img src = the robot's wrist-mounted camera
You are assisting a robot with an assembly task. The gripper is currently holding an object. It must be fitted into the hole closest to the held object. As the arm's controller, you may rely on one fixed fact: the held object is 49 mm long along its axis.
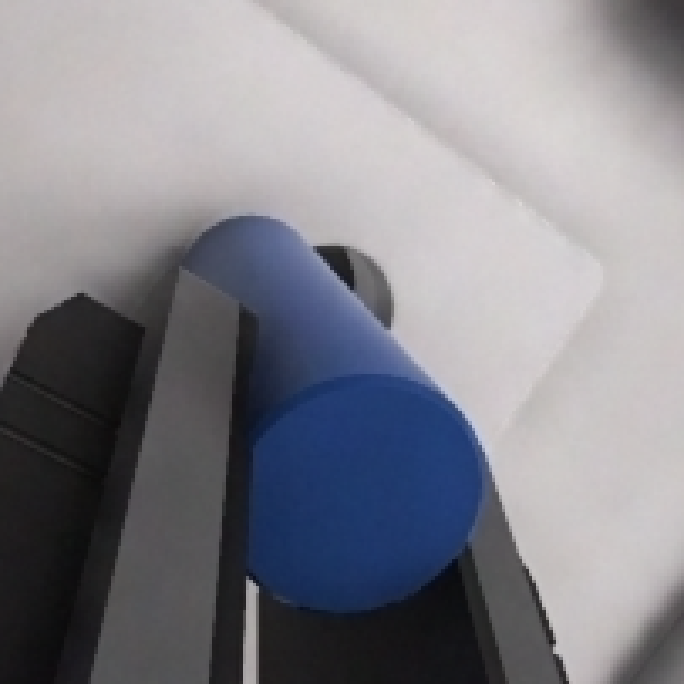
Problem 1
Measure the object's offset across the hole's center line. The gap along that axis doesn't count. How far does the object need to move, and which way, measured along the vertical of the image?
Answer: 4.8 mm toward the bottom
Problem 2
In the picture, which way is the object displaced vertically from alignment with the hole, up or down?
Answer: Up
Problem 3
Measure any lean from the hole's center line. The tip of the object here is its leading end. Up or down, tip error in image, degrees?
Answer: Up 2°
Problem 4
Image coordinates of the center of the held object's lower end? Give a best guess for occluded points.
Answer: (249, 284)
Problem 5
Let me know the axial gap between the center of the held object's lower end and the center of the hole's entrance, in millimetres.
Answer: 1.5 mm
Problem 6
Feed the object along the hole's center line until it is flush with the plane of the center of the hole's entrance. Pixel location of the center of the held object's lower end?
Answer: (246, 281)
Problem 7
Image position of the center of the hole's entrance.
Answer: (325, 316)
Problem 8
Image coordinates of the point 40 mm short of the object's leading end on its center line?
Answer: (325, 437)
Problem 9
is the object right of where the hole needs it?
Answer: no
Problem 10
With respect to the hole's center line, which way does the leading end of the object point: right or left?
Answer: Right
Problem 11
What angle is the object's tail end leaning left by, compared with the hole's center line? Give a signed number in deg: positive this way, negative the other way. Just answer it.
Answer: 5
